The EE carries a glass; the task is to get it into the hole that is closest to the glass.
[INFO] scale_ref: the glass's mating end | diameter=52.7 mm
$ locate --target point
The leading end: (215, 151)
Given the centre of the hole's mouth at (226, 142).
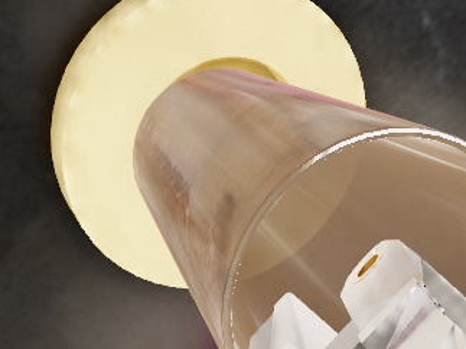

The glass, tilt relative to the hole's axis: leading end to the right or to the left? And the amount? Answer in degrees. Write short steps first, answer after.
Leading end at (215, 151)
50 mm back along its center line: (272, 199)
If it were straight, that would be at (288, 214)
The difference has a component of 14.6 px to the left
At about 3.64 px/mm, that's 14.6 / 3.64 = 4.0 mm
Its rear end leans asin(4.0 / 50) = 5° that way, so its leading end points to the right
Answer: right, 5°
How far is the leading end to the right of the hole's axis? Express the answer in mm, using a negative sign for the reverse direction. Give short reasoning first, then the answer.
Leading end at (215, 151), hole at (226, 142)
Gap along the axis ≈ 4.1 mm
Pushed straight in, it lands at (210, 147)
Its miss has a component of 16.3 px to the left
Scale that way ≈ 3.07 px/mm
Offset = 16.3 / 3.07 = 5.3 mm
Answer: -5.3
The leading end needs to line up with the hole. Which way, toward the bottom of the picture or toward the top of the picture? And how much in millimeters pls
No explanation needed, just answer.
up, 0.7 mm
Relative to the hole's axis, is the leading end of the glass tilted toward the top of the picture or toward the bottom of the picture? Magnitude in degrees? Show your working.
Leading end at (215, 151)
50 mm back along its center line: (272, 199)
If it were straight, that would be at (288, 214)
The difference has a component of 16.8 px toward the top of the picture
At about 3.6 px/mm, that's 16.8 / 3.6 = 4.7 mm
Its rear end leans asin(4.7 / 50) = 5° that way, so its leading end points toward the bottom of the picture
Answer: down, 5°
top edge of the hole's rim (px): (223, 57)
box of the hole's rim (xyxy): [142, 56, 303, 222]
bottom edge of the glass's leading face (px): (219, 229)
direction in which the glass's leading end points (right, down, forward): [-0.36, -0.27, 0.89]
